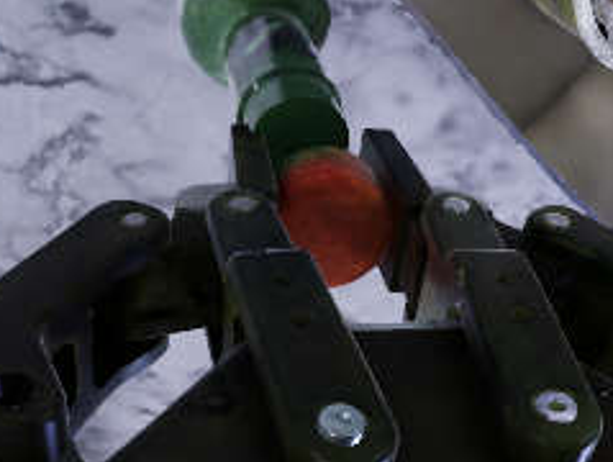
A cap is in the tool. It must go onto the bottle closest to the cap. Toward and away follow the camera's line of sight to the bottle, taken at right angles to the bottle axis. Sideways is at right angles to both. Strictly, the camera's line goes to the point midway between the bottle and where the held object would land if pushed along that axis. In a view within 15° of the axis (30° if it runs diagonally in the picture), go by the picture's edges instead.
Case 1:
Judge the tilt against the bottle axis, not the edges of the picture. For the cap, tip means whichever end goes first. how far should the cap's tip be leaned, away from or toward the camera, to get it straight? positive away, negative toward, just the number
-5°

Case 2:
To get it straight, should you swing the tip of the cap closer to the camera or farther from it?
closer

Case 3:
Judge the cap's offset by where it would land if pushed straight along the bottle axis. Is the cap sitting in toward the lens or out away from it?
out

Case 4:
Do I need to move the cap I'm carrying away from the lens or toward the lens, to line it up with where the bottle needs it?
I need to move it toward the lens.
